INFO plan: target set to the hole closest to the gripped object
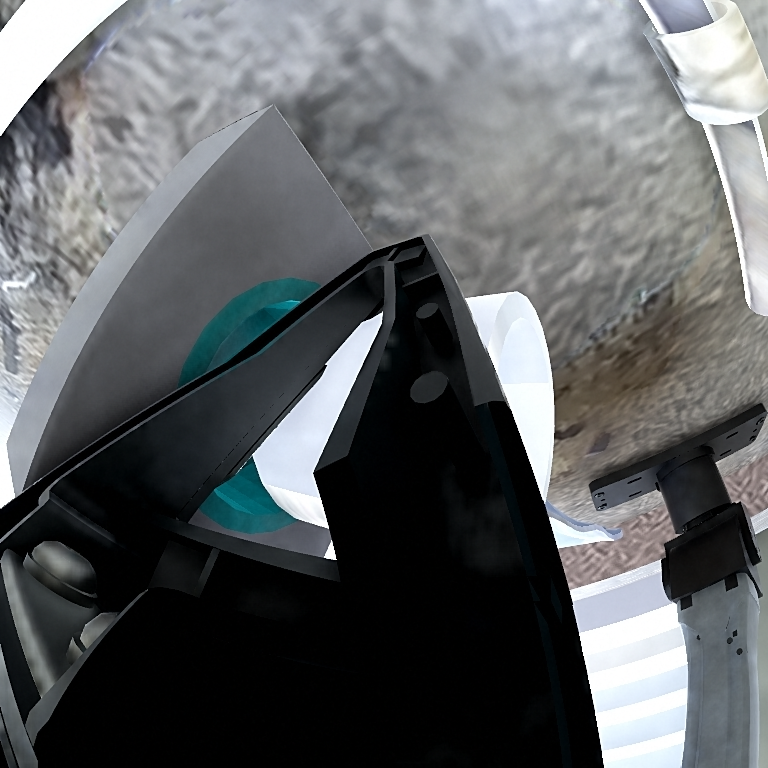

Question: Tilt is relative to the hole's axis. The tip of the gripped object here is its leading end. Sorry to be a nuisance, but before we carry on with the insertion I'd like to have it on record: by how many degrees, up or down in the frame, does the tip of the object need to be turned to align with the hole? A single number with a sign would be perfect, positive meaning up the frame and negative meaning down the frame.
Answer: +11°
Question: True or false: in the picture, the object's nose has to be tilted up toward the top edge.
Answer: True
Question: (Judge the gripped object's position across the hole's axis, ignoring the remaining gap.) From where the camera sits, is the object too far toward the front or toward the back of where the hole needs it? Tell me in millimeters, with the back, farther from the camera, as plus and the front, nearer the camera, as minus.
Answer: +8.4 mm
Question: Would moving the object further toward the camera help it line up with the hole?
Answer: Yes
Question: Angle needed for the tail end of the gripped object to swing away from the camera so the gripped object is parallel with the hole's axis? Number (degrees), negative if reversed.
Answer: +7
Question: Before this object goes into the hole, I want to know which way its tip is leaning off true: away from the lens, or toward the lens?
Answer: Away from the lens
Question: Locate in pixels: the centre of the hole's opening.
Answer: (290, 412)
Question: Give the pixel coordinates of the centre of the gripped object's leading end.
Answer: (333, 423)
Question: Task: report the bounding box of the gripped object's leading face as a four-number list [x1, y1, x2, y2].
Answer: [249, 322, 391, 523]
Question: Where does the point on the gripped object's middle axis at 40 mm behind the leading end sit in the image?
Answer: (517, 431)
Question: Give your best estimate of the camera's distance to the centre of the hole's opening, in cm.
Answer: 8.1 cm
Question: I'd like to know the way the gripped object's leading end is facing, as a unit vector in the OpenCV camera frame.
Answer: [-0.81, 0.03, 0.59]
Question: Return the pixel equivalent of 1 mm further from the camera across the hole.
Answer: 3.3
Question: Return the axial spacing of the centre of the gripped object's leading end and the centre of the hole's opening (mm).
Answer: 5.2 mm
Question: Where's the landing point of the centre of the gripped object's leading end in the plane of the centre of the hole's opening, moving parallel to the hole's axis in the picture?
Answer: (316, 418)
